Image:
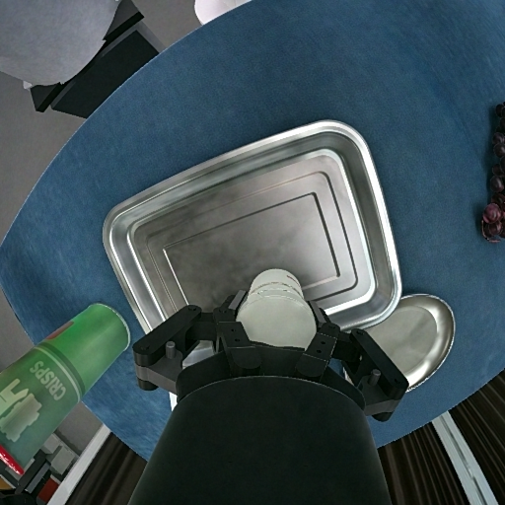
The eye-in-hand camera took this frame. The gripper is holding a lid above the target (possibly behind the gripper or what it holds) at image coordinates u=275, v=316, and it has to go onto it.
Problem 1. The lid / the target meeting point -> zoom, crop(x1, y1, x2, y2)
crop(190, 230, 320, 360)
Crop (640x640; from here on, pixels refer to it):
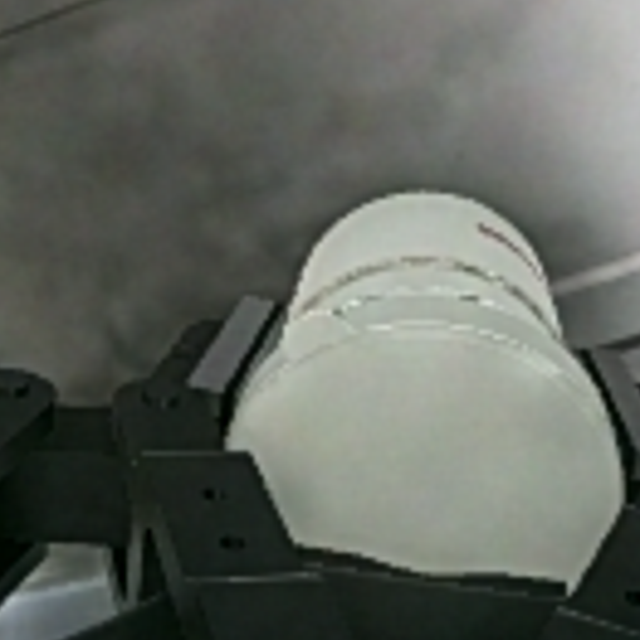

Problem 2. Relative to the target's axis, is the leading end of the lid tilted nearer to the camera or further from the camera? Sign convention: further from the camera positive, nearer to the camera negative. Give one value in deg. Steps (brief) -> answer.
Leading end at [420, 472]
10 mm back along its center line: [419, 509]
If it were straight, that would be at [419, 510]
The difference has a component of 0.7 px nearer to the camera
At about 6.41 px/mm, that's 0.7 / 6.41 = 0.1 mm
Its rear end leans asin(0.1 / 10) = 1° that way, so its leading end points further from the camera
Final answer: 1

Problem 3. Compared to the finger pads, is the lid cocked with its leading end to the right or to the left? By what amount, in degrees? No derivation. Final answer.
0 degrees
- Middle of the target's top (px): [419, 426]
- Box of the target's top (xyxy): [268, 287, 571, 550]
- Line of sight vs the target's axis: 28 degrees
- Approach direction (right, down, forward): [0.09, -0.24, 0.97]
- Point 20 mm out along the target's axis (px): [417, 495]
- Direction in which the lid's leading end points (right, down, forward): [0.10, -0.23, 0.97]
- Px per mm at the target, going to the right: 6.7
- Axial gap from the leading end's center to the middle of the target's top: 16.9 mm
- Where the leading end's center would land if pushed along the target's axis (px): [421, 415]
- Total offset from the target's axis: 2.0 mm
